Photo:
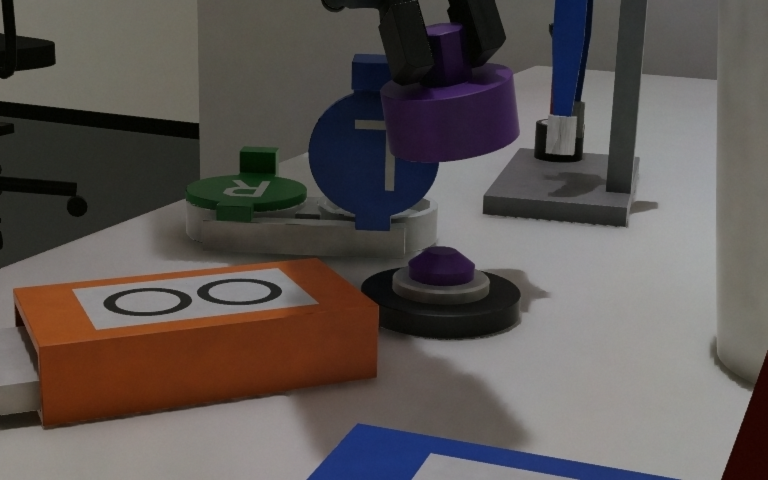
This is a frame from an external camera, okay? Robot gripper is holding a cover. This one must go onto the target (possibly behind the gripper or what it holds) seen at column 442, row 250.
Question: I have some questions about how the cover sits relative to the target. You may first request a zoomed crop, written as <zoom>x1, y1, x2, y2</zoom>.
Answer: <zoom>280, 0, 640, 360</zoom>
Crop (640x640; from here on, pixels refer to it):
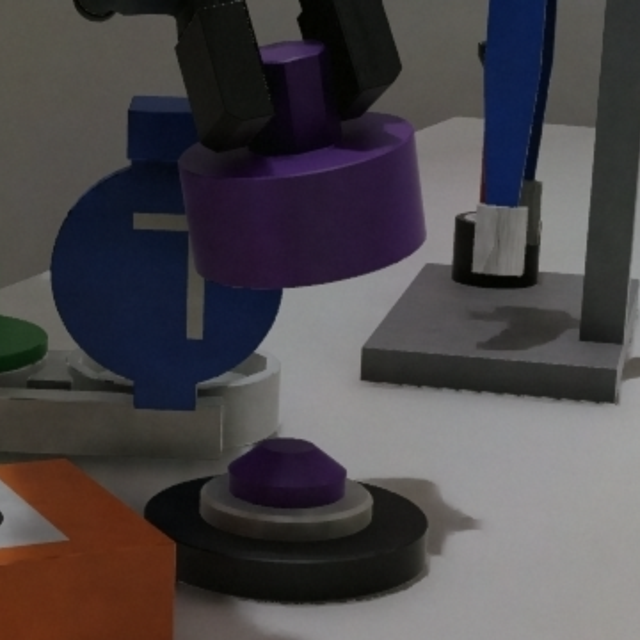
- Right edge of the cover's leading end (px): [426, 235]
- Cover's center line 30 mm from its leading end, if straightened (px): [318, 64]
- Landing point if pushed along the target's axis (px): [301, 446]
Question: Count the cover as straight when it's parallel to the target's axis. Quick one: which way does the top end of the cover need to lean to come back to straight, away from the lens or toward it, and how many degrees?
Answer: Away from the lens, 6.2°
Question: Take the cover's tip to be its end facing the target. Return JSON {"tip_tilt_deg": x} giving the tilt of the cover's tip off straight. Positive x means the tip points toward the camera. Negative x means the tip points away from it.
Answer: {"tip_tilt_deg": -6.2}
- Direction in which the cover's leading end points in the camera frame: [0.15, 0.92, 0.36]
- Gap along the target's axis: 33 mm
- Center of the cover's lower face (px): [310, 250]
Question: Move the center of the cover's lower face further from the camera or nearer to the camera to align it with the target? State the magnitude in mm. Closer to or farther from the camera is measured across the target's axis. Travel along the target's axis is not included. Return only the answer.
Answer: Further, 1 mm
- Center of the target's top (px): [288, 445]
